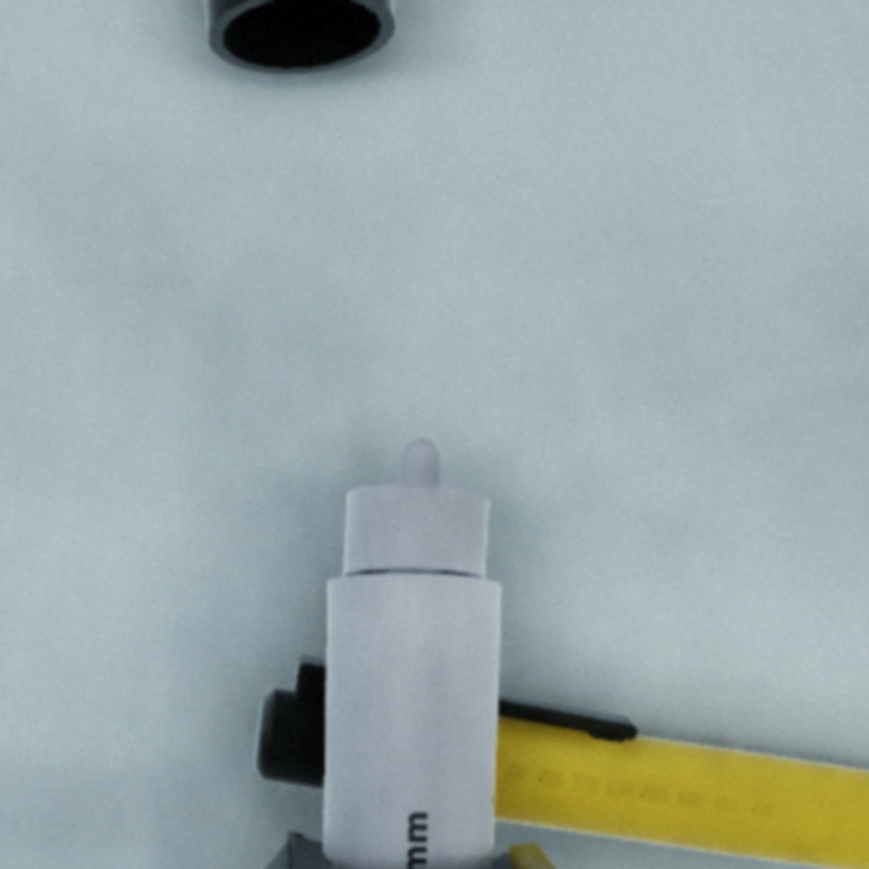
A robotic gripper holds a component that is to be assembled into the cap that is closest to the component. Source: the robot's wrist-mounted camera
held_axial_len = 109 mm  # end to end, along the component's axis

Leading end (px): [421, 437]
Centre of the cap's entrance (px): [302, 34]
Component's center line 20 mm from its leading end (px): [416, 661]
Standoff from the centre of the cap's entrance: 35.9 mm
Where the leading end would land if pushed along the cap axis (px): [386, 21]
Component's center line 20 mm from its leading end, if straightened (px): [440, 661]

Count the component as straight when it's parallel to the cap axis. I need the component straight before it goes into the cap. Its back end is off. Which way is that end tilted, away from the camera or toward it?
Toward the camera.

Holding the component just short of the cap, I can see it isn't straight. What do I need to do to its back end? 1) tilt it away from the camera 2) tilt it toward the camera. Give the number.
1

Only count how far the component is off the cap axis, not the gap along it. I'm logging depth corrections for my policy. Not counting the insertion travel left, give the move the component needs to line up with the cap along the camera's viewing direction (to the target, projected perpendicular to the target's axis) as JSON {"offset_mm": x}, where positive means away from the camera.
{"offset_mm": 0.9}

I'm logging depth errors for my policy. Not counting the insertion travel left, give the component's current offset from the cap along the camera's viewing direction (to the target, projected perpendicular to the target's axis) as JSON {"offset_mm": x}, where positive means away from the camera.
{"offset_mm": -0.9}

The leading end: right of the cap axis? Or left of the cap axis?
Right
